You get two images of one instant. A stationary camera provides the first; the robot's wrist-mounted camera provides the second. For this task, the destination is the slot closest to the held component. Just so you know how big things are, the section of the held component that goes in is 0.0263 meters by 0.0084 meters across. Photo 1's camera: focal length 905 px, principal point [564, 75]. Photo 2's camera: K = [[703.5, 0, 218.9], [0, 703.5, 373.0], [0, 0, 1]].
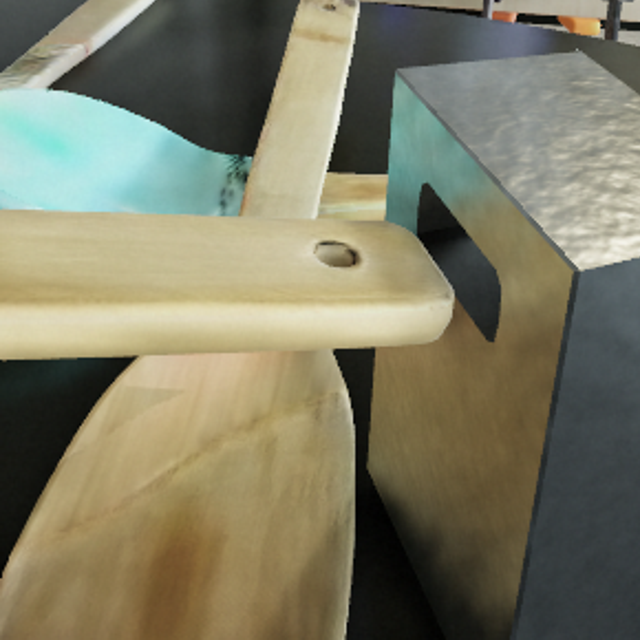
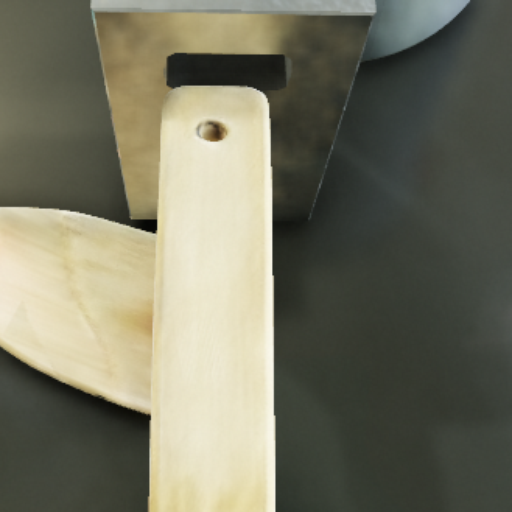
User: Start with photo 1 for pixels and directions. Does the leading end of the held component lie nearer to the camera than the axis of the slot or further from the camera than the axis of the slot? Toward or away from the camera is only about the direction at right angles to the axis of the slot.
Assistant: Further
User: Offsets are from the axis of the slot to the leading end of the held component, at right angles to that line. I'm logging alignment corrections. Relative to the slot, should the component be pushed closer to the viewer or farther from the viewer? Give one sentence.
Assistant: It should be pushed closer to the viewer.
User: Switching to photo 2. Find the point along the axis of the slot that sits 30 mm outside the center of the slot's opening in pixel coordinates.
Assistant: [229, 182]
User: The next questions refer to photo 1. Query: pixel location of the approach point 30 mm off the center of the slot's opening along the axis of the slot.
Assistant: [259, 299]
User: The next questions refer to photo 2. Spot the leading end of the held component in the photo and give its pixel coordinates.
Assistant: [215, 94]
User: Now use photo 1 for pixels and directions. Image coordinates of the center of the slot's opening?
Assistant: [455, 257]
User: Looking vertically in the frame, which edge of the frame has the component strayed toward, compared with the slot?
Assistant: The bottom edge
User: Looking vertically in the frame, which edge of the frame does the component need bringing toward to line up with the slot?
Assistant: The top edge
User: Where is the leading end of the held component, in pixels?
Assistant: [432, 277]
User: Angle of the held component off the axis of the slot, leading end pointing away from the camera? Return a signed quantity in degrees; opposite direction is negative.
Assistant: 6
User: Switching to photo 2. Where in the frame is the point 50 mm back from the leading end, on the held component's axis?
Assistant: [214, 258]
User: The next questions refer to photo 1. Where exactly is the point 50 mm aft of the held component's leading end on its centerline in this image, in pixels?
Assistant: [83, 290]
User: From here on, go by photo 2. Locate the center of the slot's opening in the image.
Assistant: [227, 72]
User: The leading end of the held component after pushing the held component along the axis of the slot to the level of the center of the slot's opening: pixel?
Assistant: [215, 86]
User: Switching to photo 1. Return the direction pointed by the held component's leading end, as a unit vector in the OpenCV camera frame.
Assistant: [0.82, 0.09, 0.57]
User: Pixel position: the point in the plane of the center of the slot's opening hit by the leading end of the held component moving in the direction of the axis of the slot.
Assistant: [445, 274]
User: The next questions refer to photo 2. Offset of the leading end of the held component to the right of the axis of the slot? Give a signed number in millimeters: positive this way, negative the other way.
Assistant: -3.0
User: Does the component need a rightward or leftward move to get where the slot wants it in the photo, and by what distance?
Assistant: Rightward, 3.0 mm
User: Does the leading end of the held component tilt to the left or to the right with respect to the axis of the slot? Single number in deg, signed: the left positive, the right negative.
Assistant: 0
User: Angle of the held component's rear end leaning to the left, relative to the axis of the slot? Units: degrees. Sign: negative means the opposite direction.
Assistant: 0
